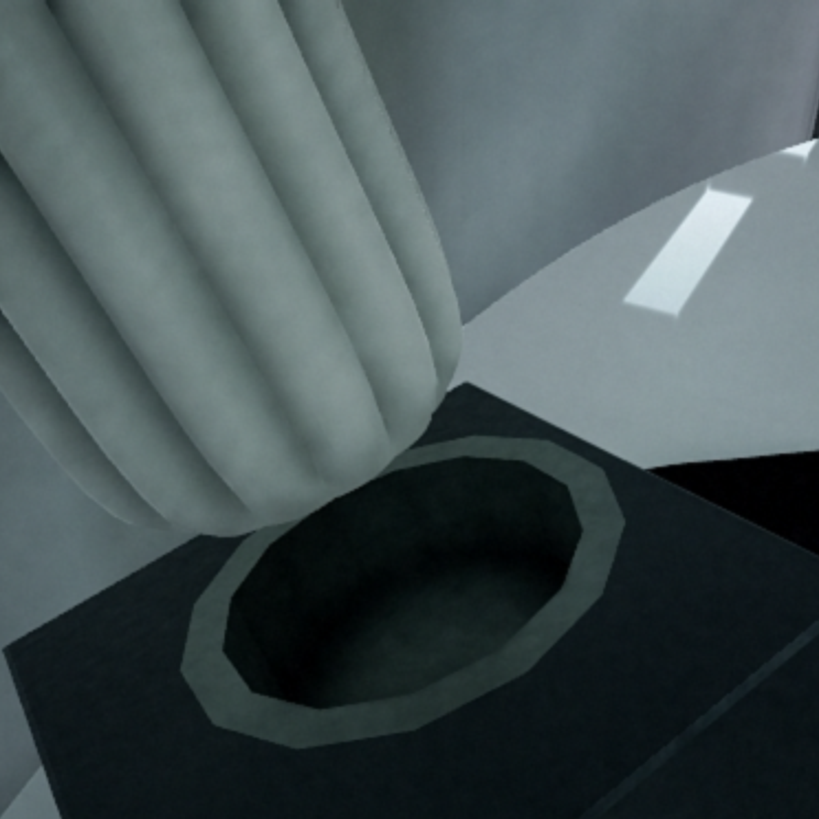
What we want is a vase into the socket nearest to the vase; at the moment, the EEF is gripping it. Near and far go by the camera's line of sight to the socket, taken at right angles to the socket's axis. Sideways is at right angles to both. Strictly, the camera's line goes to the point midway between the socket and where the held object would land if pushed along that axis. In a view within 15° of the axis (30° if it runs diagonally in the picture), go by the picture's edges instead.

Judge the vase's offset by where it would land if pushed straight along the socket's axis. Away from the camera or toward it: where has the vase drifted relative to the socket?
Toward it

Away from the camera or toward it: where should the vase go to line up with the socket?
Away from it

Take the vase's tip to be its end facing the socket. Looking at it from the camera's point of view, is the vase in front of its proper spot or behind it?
front

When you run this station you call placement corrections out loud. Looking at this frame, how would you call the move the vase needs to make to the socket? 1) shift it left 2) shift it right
2

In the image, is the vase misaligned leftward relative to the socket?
Yes

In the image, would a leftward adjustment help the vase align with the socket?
No

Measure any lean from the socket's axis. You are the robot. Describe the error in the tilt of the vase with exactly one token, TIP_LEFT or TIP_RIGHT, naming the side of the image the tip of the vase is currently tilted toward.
TIP_RIGHT

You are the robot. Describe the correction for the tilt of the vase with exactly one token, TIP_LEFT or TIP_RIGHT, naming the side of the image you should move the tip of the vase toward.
TIP_LEFT
